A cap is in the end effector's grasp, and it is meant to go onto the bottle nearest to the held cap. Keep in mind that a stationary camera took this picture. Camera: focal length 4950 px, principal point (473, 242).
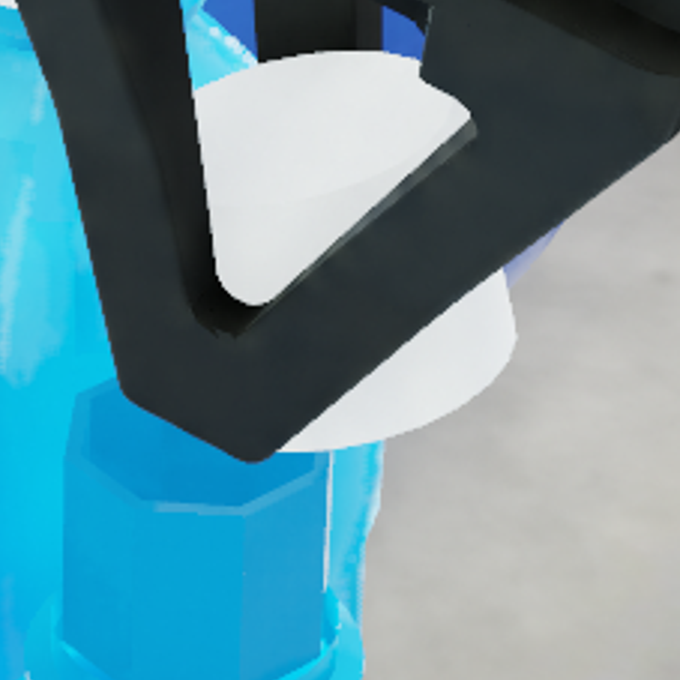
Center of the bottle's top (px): (200, 434)
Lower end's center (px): (348, 361)
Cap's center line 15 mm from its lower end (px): (314, 216)
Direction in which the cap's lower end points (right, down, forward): [0.19, 0.87, 0.46]
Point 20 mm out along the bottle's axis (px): (206, 250)
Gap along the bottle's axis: 7 mm
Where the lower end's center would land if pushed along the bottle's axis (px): (345, 421)
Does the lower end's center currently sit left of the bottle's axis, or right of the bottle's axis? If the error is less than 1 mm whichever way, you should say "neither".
Right
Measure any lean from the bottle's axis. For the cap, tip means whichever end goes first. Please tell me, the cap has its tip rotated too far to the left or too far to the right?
Too far to the right.
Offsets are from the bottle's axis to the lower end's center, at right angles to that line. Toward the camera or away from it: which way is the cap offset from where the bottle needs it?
Away
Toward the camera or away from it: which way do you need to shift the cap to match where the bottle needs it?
Toward
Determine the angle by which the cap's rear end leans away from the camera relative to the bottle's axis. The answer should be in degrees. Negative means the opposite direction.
6
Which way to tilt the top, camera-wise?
Toward the camera.
